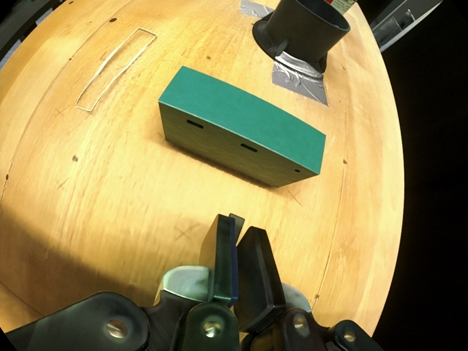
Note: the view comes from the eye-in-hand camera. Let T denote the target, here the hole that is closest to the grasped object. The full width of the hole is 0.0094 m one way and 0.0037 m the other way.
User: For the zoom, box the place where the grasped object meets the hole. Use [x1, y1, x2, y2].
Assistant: [190, 130, 310, 250]
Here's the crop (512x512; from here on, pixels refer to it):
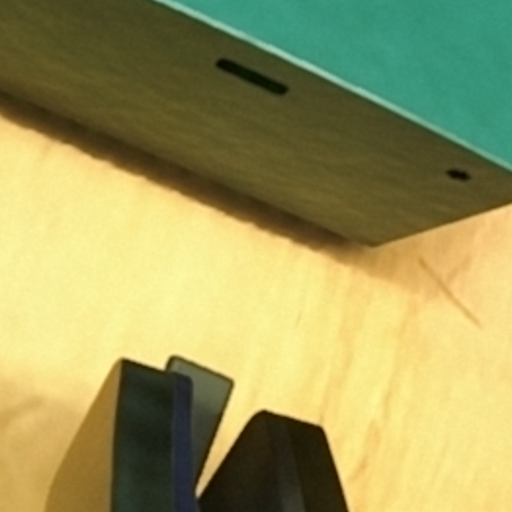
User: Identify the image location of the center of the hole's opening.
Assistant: (252, 77)
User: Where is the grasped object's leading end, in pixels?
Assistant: (204, 365)
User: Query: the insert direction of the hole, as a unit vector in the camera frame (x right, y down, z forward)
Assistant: [0.33, -0.90, 0.28]
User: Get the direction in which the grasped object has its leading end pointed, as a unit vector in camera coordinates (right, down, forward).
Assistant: [0.34, -0.89, 0.29]
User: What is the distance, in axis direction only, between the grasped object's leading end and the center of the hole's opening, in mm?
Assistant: 34.6
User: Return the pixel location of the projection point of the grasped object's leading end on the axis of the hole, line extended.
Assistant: (153, 349)
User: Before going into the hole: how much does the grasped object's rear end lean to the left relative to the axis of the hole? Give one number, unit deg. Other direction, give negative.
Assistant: 1
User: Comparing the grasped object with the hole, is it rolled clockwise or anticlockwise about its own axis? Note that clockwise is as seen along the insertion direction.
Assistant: Clockwise
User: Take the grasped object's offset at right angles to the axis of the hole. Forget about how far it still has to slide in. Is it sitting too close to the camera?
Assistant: Yes
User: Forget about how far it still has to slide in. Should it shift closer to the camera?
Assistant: No
